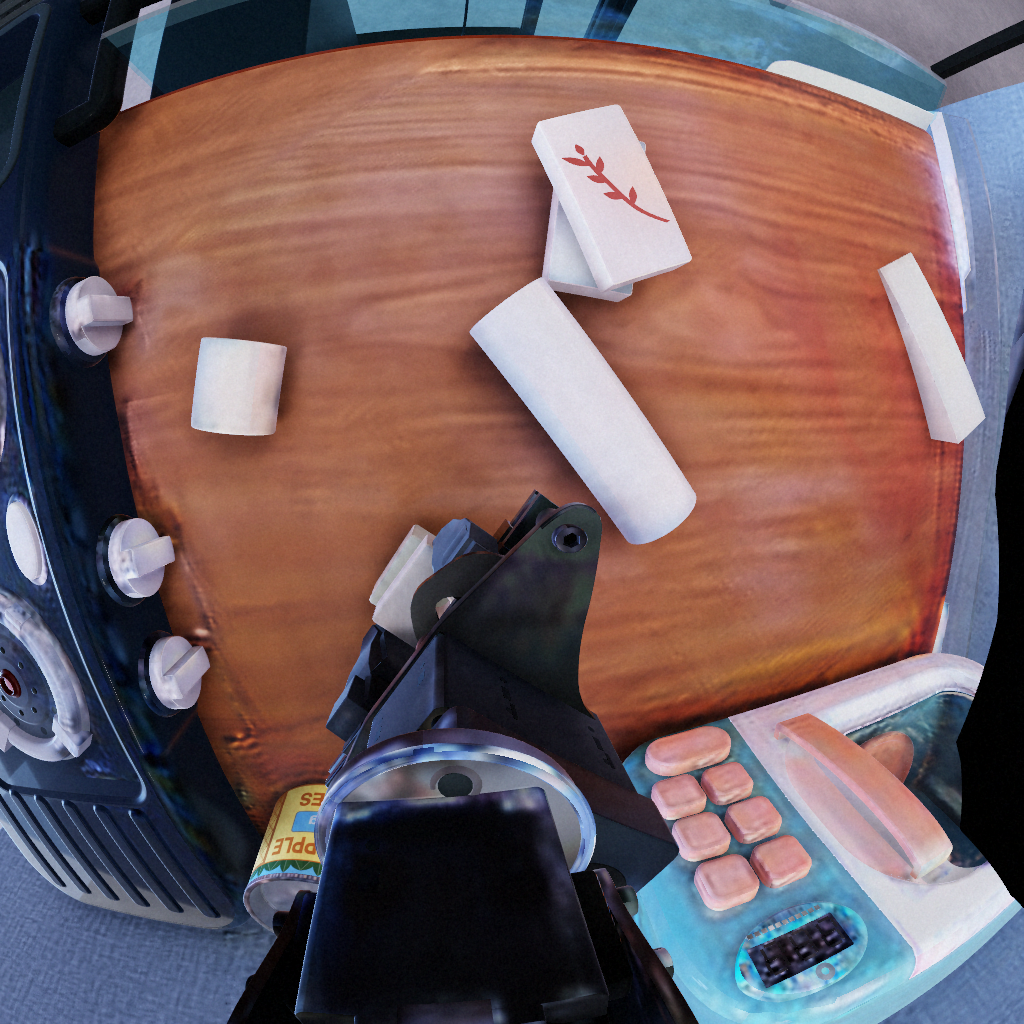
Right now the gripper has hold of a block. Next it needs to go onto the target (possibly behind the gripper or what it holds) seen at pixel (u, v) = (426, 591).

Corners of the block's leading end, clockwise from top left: [428, 532], [499, 581], [446, 650], [376, 604]
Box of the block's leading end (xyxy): [376, 532, 499, 650]
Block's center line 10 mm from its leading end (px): [436, 603]
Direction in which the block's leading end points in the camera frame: [-0.13, -0.18, 0.98]
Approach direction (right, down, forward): [-0.11, -0.22, 0.97]
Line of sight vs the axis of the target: 22°
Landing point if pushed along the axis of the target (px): [437, 591]
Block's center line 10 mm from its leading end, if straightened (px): [436, 605]
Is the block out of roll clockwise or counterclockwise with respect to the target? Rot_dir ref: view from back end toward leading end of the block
Clockwise
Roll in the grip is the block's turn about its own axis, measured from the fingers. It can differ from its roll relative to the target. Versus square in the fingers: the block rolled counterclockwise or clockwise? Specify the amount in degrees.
Clockwise, 1°
